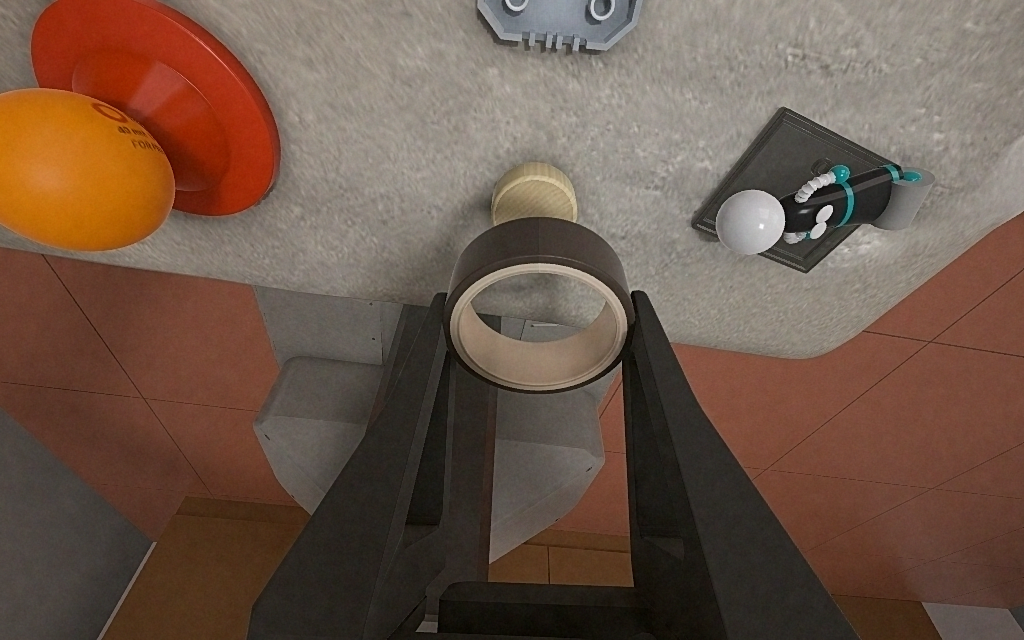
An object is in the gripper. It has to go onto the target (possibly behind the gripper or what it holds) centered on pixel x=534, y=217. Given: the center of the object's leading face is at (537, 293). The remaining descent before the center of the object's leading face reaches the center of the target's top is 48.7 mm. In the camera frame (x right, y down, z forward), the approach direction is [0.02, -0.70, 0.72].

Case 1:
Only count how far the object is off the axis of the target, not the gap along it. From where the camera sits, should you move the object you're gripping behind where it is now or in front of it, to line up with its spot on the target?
Behind

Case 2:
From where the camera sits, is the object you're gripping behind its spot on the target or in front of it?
In front

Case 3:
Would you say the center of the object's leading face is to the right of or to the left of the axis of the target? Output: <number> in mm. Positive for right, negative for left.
+0.2

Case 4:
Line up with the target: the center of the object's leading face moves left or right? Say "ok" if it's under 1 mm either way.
ok

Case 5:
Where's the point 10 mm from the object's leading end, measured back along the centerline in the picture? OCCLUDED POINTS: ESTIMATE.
(537, 317)

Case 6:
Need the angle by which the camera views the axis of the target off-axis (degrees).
30.7

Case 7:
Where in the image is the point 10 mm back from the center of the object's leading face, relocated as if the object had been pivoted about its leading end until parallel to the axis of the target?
(538, 317)

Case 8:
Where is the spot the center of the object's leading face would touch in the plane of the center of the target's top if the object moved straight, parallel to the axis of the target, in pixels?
(534, 206)
